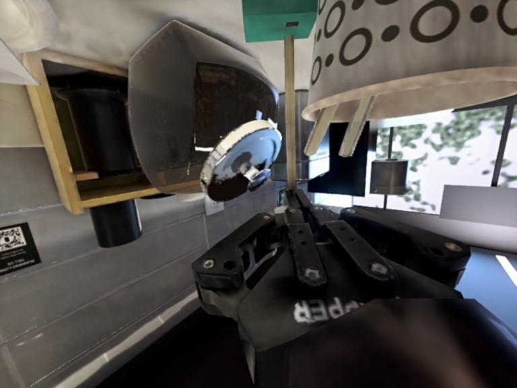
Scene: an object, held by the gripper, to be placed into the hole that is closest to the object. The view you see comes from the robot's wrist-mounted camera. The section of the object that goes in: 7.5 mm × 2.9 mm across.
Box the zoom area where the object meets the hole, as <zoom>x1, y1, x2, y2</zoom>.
<zoom>250, 0, 350, 100</zoom>
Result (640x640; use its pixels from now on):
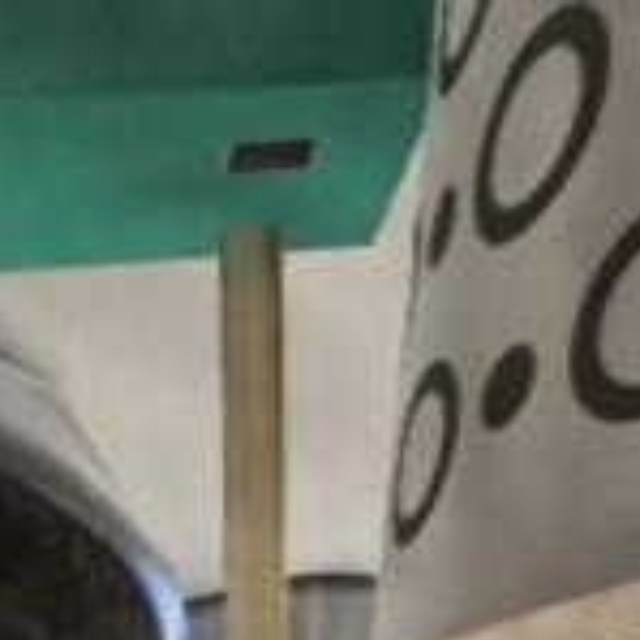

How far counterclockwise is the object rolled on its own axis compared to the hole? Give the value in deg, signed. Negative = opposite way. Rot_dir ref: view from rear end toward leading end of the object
-2

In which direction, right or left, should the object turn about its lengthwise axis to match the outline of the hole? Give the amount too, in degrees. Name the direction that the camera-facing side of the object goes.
2° left

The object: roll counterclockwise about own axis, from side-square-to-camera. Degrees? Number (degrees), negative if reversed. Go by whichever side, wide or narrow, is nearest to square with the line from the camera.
-12

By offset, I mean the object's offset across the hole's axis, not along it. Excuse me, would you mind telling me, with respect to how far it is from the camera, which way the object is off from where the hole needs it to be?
Too far from the camera

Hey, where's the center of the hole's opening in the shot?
(271, 155)

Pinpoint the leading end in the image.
(250, 231)

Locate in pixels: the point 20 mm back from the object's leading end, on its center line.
(254, 422)

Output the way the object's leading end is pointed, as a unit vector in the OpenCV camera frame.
[-0.06, -0.97, -0.22]

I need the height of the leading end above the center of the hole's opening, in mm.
5.5

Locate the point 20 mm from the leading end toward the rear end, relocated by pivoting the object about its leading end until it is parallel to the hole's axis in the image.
(255, 422)

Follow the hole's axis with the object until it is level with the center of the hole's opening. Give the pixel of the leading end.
(249, 176)
